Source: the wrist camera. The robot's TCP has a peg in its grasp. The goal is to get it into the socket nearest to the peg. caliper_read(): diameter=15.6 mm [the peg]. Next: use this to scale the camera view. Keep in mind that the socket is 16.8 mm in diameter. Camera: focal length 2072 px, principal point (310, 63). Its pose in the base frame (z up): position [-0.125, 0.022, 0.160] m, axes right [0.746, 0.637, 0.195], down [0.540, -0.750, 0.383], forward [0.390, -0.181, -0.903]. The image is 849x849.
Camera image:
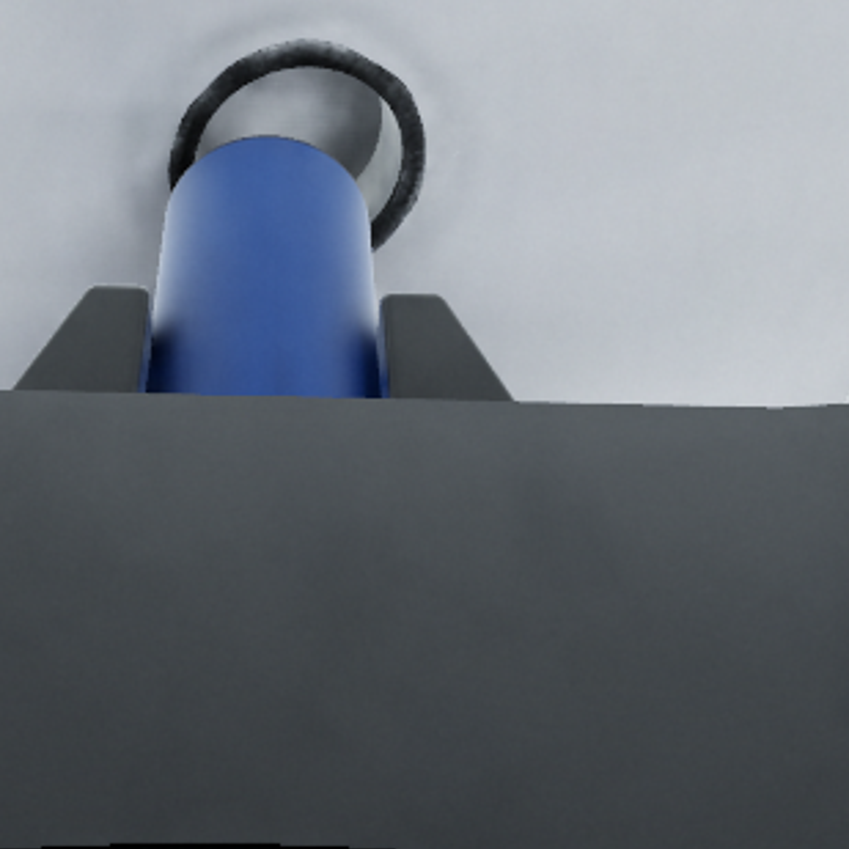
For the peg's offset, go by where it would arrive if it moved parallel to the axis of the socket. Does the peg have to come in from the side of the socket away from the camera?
Yes

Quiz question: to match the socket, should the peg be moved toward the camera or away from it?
Toward it

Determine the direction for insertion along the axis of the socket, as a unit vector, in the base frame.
[0.00, 0.00, -1.00]

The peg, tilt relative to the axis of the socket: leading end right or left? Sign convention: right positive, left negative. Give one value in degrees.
10

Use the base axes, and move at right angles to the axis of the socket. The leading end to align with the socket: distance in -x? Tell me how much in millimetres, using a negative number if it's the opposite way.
-1.5

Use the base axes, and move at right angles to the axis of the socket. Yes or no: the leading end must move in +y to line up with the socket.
Yes

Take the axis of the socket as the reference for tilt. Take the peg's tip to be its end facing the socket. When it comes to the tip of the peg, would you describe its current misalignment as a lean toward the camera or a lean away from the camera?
Away

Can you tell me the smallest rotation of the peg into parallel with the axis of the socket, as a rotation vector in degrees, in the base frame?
[-6, 9, 0]

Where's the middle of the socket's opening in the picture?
(299, 165)

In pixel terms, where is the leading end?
(267, 226)

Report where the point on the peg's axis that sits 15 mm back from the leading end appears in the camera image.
(265, 321)

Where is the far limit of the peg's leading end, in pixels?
(301, 311)

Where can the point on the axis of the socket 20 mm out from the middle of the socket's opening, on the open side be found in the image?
(353, 287)

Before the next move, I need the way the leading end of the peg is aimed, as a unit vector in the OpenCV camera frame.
[-0.01, -0.37, 0.93]

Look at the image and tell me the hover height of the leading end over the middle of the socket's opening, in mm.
5.8

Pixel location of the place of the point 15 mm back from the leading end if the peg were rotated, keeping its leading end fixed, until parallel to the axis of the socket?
(304, 323)

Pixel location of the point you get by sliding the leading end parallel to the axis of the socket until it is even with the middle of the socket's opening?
(254, 192)
